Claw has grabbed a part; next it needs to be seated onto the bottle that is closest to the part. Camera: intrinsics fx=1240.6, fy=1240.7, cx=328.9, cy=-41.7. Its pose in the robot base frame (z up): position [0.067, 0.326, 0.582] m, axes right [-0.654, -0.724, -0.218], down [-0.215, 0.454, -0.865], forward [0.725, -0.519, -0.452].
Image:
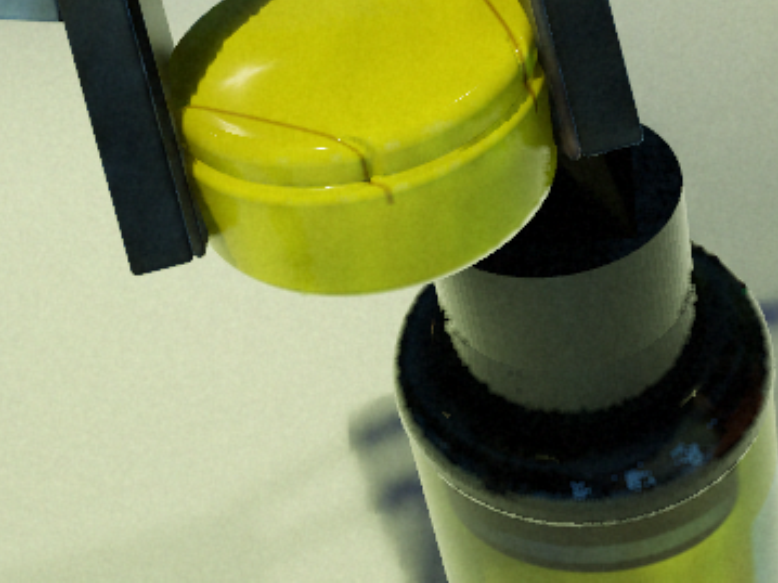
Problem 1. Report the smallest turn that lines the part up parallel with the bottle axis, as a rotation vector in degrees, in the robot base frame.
[-1, 1, 0]
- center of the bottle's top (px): (545, 184)
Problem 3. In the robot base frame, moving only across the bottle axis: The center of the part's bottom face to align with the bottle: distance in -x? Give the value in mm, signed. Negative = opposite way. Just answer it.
2.5
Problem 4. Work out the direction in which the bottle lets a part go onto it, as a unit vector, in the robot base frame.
[0.00, 0.00, -1.00]
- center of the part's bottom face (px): (373, 166)
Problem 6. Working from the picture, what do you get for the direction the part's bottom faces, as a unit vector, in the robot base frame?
[0.01, 0.01, -1.00]
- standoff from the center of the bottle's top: 17.2 mm
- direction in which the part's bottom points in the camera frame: [0.20, 0.87, 0.46]
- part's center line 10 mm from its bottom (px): (356, 92)
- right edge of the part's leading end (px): (553, 133)
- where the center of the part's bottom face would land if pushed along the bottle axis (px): (403, 284)
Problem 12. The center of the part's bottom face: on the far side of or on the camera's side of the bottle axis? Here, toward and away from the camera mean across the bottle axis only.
camera's side
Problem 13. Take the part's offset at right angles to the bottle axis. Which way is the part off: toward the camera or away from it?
Toward the camera, 12.7 mm.
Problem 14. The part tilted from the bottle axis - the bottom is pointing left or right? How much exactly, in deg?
1.0° left
